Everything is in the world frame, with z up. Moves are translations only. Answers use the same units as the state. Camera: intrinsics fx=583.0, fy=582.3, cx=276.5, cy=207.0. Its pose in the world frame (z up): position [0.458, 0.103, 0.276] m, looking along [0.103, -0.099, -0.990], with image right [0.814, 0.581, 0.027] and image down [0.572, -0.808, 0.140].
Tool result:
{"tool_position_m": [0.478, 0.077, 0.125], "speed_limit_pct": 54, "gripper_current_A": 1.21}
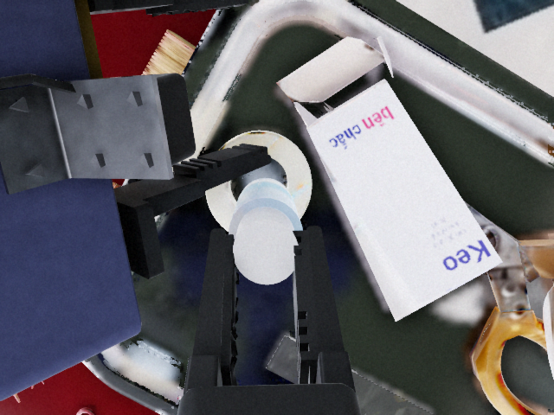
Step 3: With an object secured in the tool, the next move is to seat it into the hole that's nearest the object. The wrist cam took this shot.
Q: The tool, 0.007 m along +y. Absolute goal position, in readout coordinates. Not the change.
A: [0.478, 0.084, 0.125]

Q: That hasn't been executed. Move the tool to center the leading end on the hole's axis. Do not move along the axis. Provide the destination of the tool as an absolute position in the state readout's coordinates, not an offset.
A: [0.473, 0.079, 0.125]
